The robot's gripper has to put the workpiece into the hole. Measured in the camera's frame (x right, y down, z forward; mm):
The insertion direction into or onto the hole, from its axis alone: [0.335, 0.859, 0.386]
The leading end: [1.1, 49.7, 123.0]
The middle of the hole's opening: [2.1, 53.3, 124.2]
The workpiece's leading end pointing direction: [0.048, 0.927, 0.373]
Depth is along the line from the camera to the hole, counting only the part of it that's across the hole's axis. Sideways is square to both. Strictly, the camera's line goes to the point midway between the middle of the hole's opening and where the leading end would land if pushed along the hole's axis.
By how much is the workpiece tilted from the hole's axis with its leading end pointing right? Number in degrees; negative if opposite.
-16.6
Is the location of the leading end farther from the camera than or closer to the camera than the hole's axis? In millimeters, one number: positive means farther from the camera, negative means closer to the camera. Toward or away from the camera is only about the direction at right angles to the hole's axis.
0.3
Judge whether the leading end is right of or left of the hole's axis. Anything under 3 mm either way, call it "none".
none
